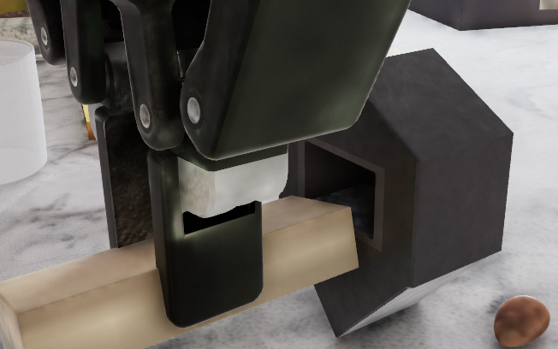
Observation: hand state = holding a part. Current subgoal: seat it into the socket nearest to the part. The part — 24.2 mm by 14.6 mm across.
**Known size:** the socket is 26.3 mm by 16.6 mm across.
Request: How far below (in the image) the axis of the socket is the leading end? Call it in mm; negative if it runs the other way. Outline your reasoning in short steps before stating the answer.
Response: Leading end at [324, 229], socket at [337, 188]
Gap along the axis ≈ 2.9 mm
Pushed straight in, it lands at [333, 226]
Its miss has a component of 35.1 px toward the bottom of the picture
Scale that way ≈ 4.17 px/mm
Offset = 35.1 / 4.17 = 8.4 mm
=> 8.4
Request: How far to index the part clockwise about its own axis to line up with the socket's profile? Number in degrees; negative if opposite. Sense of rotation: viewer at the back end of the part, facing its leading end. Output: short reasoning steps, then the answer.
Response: Across its leading end, its midline runs from [320, 200] to [328, 258]
Matched to the socket, that would run from [324, 201] to [324, 255]
So it's rolled about 14° anticlockwise
=> 14
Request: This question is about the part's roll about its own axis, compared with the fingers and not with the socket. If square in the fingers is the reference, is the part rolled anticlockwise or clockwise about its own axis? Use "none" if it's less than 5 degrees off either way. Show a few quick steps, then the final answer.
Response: Across its leading end, its midline runs from [320, 200] to [328, 258]
Square in the fingers, that would run from [324, 201] to [324, 256]
So it's rolled about 13° anticlockwise
=> anticlockwise
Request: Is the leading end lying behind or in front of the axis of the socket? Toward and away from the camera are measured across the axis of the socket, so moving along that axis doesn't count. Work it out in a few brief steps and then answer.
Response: Leading end at [324, 229], socket at [337, 188]
Gap along the axis ≈ 2.9 mm
Pushed straight in, it lands at [333, 226]
Its miss has a component of 15.7 px away from the viewer
Scale that way ≈ 2.36 px/mm
Offset = 15.7 / 2.36 = 6.7 mm
=> behind
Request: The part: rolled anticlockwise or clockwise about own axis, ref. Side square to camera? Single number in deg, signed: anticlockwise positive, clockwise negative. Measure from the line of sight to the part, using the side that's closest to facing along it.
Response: -19
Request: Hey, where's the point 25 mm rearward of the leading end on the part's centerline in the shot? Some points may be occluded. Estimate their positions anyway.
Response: [235, 258]
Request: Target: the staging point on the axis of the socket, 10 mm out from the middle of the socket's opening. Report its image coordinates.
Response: [303, 198]
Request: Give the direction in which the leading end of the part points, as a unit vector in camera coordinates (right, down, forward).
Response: [0.84, -0.21, 0.50]
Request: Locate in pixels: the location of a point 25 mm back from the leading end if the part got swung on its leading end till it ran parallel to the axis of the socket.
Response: [236, 259]
